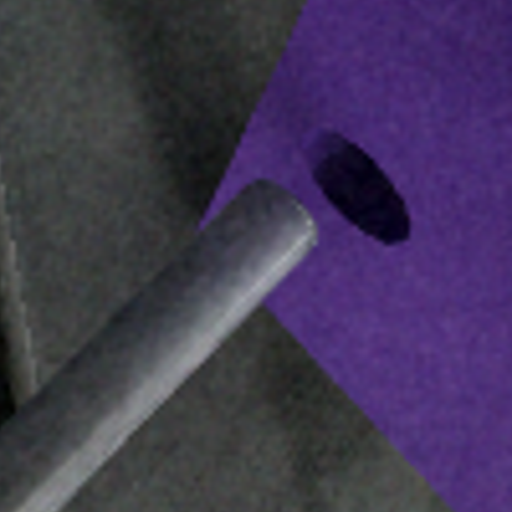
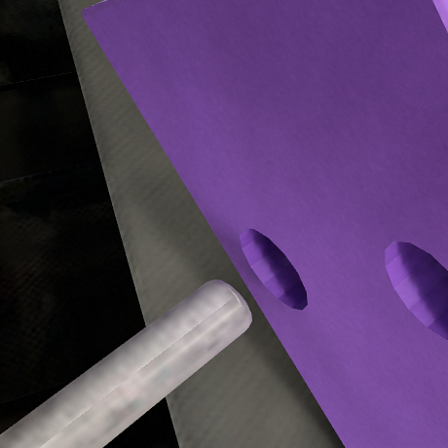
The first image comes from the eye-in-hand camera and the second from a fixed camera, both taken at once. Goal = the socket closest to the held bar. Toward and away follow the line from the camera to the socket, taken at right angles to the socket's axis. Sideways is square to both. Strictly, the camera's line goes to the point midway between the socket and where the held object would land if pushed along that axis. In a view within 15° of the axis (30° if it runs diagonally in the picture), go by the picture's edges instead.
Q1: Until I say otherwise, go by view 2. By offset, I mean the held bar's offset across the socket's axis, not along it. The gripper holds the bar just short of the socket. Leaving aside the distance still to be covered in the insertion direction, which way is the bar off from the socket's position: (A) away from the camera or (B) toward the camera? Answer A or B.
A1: A
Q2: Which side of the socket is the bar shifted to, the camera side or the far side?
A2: The far side, 3.2 mm.
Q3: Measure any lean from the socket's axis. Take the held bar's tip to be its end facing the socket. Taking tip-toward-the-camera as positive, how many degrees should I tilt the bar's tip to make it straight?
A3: 4.5 degrees
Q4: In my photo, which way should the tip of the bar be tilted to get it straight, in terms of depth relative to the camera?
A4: Toward the camera
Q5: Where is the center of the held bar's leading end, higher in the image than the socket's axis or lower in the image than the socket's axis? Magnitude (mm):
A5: lower, 0.3 mm
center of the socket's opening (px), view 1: (354, 186)
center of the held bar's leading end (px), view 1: (289, 206)
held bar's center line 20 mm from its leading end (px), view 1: (153, 342)
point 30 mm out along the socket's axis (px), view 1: (132, 377)
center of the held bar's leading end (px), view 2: (234, 300)
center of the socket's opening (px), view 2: (273, 269)
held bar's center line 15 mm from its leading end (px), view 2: (143, 370)
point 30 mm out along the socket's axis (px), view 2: (76, 412)
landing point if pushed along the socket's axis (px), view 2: (268, 275)
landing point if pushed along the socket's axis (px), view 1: (331, 170)
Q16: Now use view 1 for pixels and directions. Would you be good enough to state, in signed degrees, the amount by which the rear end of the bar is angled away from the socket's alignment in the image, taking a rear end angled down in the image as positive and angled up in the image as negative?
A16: +4.6°
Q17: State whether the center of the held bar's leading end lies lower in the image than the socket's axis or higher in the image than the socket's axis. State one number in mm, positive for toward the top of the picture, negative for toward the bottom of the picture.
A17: 2.8
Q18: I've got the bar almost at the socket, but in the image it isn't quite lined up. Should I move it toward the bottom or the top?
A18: bottom
